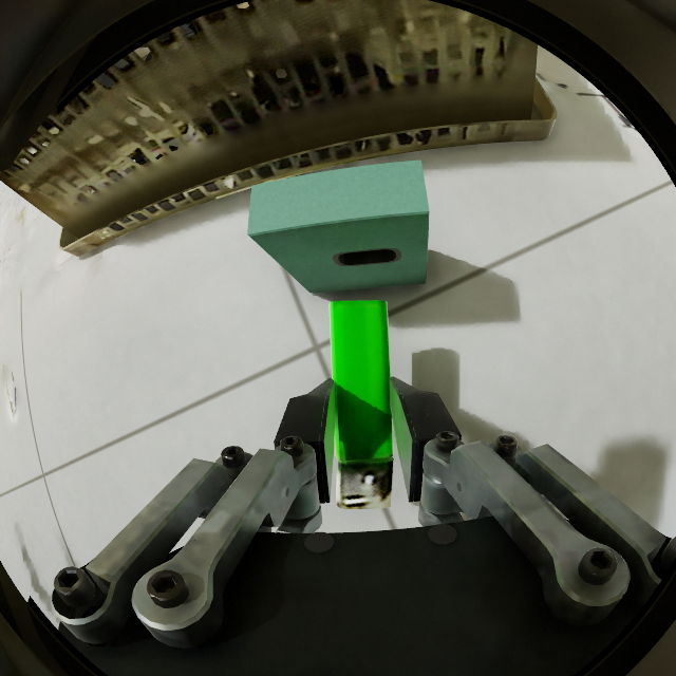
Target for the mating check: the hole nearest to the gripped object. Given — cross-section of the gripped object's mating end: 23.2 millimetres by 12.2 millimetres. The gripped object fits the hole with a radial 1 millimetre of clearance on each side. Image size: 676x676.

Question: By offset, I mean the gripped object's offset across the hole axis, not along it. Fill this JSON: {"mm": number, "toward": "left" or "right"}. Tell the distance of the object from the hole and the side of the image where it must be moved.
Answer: {"mm": 4.7, "toward": "right"}
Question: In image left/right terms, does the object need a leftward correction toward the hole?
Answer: No
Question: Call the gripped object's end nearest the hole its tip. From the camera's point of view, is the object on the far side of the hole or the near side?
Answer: The near side
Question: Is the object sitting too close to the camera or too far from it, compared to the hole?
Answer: Too close
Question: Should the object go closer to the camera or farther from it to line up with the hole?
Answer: Farther
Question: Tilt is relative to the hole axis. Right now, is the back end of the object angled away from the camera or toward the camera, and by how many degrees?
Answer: Away from the camera, 6 degrees
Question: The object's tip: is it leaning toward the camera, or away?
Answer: toward
